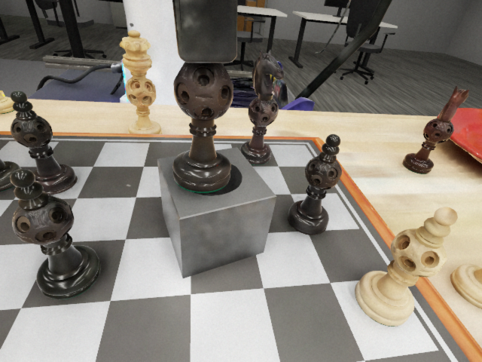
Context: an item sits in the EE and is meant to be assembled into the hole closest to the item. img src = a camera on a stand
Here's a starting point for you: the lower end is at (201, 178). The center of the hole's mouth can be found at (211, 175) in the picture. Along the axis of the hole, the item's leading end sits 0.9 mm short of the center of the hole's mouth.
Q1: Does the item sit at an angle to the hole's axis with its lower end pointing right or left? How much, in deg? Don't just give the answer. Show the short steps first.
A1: Lower end at (201, 178)
50 mm back along its center line: (205, 80)
If it were straight, that would be at (202, 83)
The difference has a component of 2.7 px right
At about 2.38 px/mm, that's 2.7 / 2.38 = 1.1 mm
Its top leans asin(1.1 / 50) = 1° that way, so its lower end points left
=> 1° left
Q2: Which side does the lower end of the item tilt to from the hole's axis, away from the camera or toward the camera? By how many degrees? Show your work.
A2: Lower end at (201, 178)
50 mm back along its center line: (205, 80)
If it were straight, that would be at (202, 83)
The difference has a component of 3.6 px away from the camera
At about 0.75 px/mm, that's 3.6 / 0.75 = 4.8 mm
Its top leans asin(4.8 / 50) = 6° that way, so its lower end points toward the camera
=> 6° toward
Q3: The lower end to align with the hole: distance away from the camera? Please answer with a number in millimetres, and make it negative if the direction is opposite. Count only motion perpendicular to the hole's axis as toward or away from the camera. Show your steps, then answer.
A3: Lower end at (201, 178), hole at (211, 175)
Gap along the axis ≈ 0.9 mm
Pushed straight in, it lands at (201, 179)
Its miss has a component of 4.6 px toward the camera
Scale that way ≈ 1.11 px/mm
Offset = 4.6 / 1.11 = 4.1 mm
=> +4.1
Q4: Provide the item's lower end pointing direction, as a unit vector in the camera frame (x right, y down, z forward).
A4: [-0.11, 0.85, 0.52]
